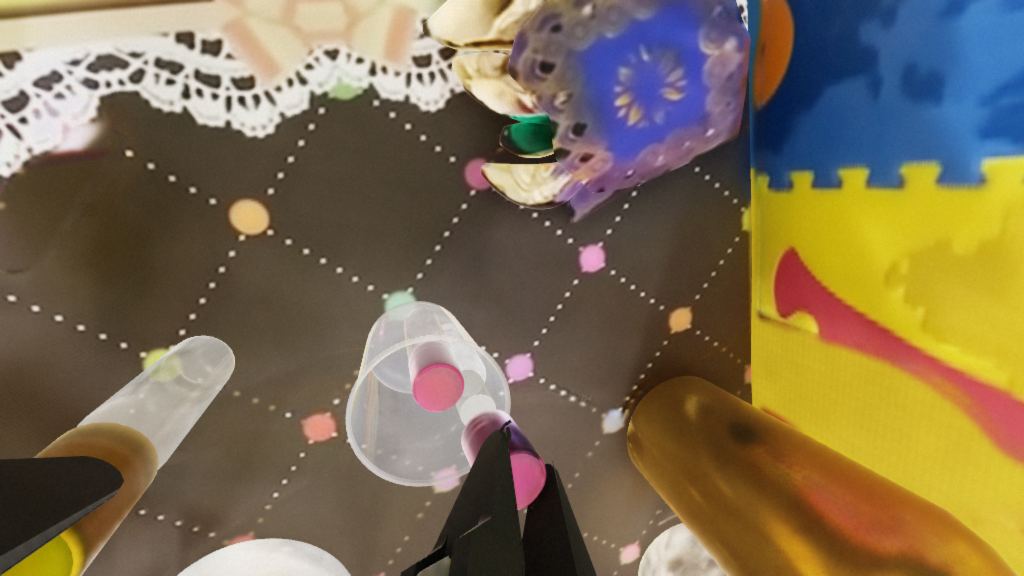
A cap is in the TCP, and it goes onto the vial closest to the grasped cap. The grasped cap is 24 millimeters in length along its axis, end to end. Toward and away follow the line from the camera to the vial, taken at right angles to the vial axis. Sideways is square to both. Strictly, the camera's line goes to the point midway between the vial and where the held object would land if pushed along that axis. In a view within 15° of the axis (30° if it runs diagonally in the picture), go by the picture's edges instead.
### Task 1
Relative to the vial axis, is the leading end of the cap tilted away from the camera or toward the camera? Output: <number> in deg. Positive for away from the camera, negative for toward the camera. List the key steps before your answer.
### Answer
If it were straight, the cap would be seen about 34° from end-on
It's seen about 32° from end-on
Its back end leans 34 - 32 = 2° toward the camera, so its leading end points away from the camera
Final answer: 2
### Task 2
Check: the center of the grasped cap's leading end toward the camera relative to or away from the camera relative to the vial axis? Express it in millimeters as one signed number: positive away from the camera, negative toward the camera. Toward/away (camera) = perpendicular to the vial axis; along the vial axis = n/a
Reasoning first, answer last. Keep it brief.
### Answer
Leading end at (489, 436), vial at (478, 411)
Gap along the axis ≈ 18.8 mm
Pushed straight on, it lands at (476, 406)
Its miss has a component of 5.6 px toward the camera
Scale that way ≈ 2.63 px/mm
Offset = 5.6 / 2.63 = 2.1 mm
Final answer: -2.1
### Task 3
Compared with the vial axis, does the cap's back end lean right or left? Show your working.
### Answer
Leading end at (489, 436)
20 mm back along its center line: (511, 473)
If it were straight, that would be at (507, 478)
The difference has a component of 5.4 px right
At about 4.03 px/mm, that's 5.4 / 4.03 = 1.3 mm
Its back end leans asin(1.3 / 20) = 4° that way, so its leading end points left
Final answer: right
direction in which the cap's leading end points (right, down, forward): [-0.33, -0.16, 0.93]
